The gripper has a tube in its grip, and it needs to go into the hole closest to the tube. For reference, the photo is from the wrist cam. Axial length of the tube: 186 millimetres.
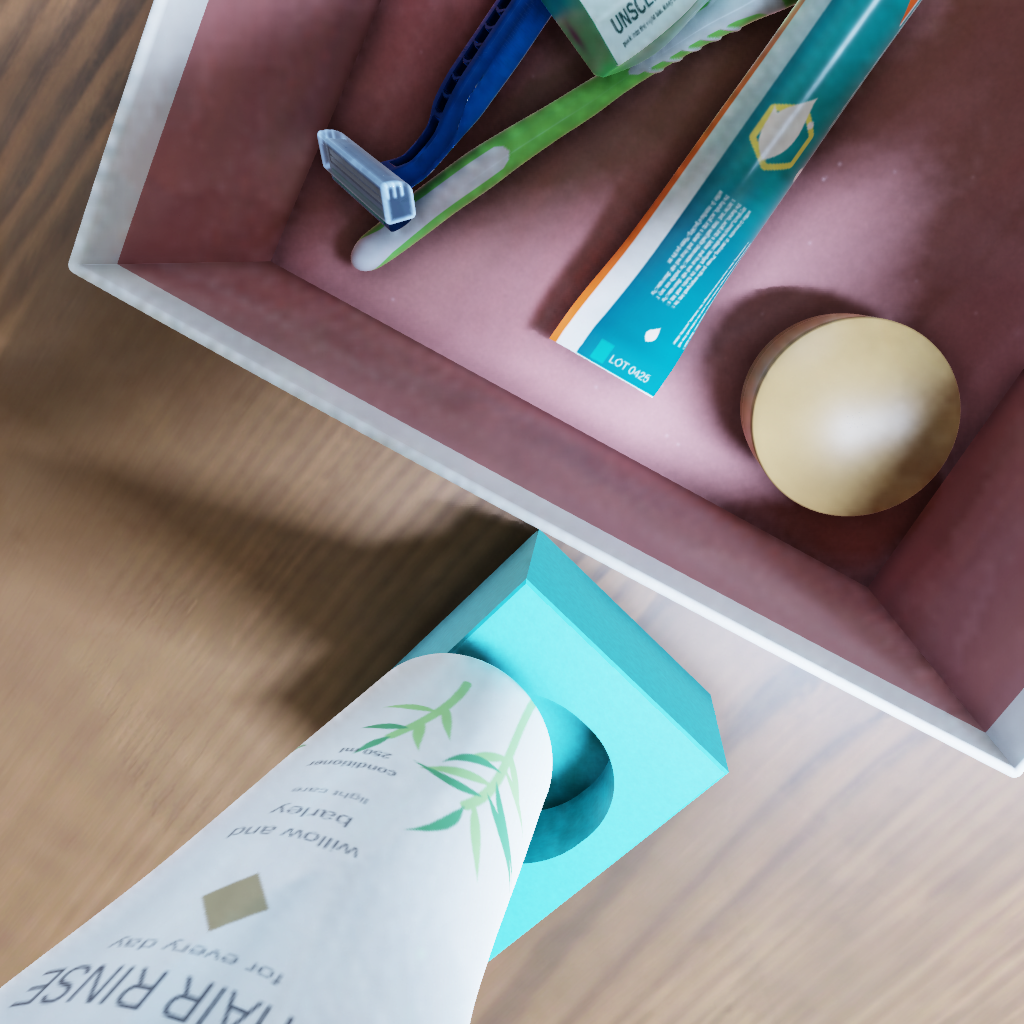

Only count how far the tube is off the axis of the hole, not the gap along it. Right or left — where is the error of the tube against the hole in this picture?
Left
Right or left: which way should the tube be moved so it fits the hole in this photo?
right
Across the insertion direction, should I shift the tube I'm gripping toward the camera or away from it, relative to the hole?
I should shift it away from the camera.
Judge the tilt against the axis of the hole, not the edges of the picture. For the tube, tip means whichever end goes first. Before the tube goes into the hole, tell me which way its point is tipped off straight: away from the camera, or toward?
Away
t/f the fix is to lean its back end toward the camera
false
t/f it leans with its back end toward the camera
true
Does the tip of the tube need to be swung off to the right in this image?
No.
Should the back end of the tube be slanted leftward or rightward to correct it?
It should be slanted rightward.
